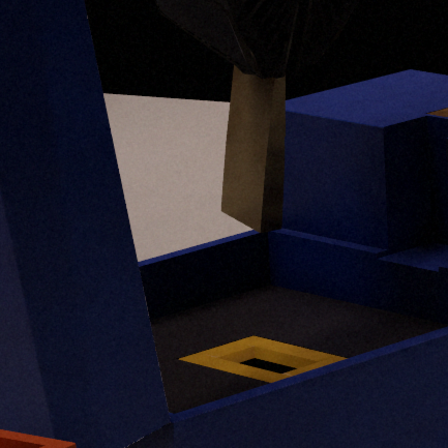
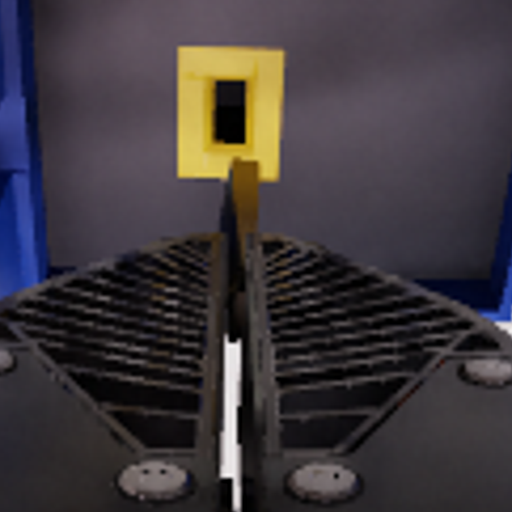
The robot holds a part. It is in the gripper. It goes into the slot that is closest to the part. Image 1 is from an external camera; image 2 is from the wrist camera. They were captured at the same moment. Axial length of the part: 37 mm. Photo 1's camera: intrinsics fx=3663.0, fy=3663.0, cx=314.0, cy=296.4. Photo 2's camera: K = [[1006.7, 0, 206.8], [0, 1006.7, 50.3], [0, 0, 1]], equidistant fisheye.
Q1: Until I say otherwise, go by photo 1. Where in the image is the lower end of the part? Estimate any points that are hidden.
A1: [251, 220]

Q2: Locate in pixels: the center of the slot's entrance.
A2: [267, 359]

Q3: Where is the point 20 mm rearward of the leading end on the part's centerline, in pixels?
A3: [257, 106]

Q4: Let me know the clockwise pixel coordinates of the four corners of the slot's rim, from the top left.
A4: [221, 357], [254, 347], [314, 362], [281, 372]

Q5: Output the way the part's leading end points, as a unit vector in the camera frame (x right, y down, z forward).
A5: [-0.06, 0.92, 0.38]

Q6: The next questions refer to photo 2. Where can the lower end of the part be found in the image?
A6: [239, 193]

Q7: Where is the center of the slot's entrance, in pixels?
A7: [229, 115]

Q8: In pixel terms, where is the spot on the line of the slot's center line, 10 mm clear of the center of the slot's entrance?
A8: [228, 144]

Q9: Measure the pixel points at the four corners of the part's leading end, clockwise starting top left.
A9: [231, 156], [260, 161], [246, 228], [218, 224]

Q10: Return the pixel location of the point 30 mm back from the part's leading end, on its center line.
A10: [239, 288]

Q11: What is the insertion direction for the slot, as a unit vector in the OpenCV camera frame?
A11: [0.04, -0.42, 0.91]

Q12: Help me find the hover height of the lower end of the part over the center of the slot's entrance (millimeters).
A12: 24.5 mm

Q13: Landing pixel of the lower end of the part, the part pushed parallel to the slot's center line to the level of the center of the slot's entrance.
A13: [240, 117]

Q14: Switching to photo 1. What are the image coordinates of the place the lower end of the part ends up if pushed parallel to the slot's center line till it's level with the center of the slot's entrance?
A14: [258, 362]

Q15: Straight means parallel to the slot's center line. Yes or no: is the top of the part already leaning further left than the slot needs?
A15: no

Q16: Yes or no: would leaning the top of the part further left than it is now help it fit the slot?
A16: yes

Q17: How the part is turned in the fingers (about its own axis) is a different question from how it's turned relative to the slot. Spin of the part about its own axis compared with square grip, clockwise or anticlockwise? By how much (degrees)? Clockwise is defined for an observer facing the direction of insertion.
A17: clockwise, 8.6°

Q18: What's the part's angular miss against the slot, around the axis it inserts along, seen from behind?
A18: 8.0 degrees clockwise

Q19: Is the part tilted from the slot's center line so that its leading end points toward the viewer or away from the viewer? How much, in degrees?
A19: away, 7.0°

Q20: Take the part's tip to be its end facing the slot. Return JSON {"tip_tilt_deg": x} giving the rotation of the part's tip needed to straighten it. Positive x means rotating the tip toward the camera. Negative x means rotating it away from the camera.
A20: {"tip_tilt_deg": 7.0}

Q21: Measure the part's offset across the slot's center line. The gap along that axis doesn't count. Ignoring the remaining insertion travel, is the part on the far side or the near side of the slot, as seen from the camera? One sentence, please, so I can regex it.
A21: It is on the near side.

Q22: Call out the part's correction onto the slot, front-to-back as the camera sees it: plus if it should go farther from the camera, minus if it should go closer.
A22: +1.2 mm

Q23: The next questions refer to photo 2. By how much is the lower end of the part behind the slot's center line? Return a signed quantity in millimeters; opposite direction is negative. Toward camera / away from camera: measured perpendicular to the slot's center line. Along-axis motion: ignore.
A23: +0.1

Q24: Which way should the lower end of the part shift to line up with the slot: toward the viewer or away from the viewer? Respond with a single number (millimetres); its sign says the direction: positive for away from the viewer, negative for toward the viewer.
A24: -0.1
